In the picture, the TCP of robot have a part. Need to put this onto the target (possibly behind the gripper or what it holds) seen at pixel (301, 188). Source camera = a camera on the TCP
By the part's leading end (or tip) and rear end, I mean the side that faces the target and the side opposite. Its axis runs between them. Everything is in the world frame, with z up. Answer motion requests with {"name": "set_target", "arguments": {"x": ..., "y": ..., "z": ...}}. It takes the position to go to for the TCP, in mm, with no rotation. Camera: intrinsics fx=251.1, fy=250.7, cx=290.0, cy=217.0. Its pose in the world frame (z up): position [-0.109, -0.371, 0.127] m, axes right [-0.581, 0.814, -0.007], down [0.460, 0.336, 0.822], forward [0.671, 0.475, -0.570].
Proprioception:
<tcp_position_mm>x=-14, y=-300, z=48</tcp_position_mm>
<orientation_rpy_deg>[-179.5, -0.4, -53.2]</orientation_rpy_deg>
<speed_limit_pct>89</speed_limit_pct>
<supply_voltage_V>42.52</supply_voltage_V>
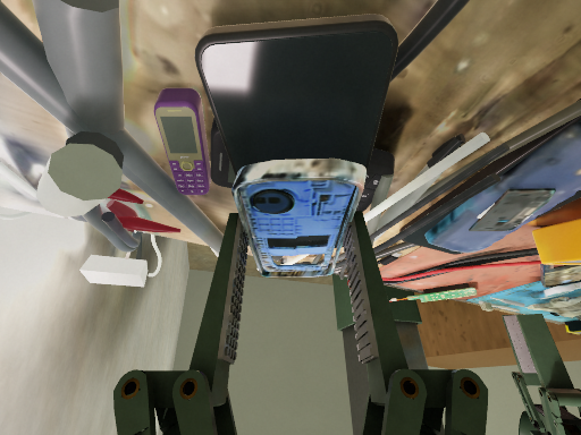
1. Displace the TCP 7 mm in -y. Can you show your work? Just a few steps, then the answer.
Now at x=-14, y=-300, z=48
Move by x=0, y=-7, z=0
x: -14 + 0 = -14
y: -300 - 7 = -307
z: 48 + 0 = 48
Final answer: {"name": "set_target", "arguments": {"x": -14, "y": -307, "z": 48}}
